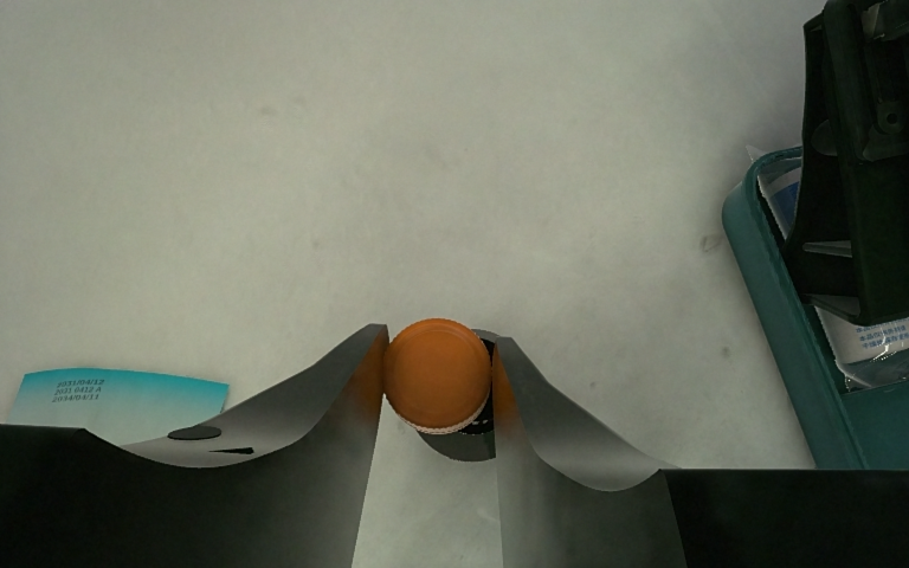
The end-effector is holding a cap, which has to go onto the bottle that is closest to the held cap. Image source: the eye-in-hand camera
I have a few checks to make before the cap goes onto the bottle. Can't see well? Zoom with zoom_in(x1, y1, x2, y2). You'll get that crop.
zoom_in(330, 250, 590, 510)
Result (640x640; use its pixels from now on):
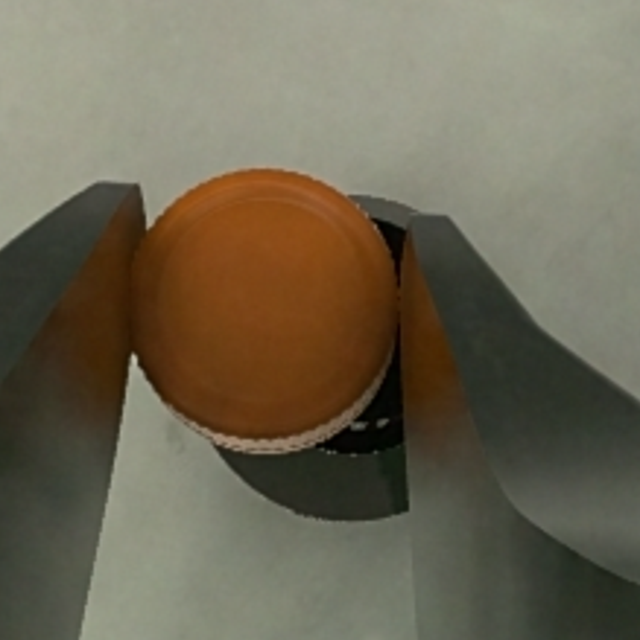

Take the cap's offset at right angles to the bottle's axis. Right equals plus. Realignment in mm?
10.3 mm

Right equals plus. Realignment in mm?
10.3 mm

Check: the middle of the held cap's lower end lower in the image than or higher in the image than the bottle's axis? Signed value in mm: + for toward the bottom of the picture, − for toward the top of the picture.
0.8

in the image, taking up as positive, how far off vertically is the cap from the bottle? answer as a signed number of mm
-0.8 mm

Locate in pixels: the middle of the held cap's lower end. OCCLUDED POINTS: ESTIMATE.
(267, 321)

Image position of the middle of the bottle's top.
(357, 317)

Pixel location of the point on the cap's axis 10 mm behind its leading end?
(264, 308)

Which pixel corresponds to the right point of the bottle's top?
(462, 317)

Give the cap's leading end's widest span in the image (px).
259 px

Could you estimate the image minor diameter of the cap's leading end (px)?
255 px

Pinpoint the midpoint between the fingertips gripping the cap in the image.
(267, 178)

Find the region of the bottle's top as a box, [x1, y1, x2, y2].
[254, 216, 460, 422]

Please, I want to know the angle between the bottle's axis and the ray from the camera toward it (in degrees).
8°

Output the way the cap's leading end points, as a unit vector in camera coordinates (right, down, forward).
[0.01, 0.30, 0.95]

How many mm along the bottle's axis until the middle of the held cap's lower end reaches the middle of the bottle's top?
Hard to tell when looking along the axis: about 0 to 15 mm. A look from the side would help.

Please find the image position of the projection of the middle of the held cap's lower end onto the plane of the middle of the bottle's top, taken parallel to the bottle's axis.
(267, 324)
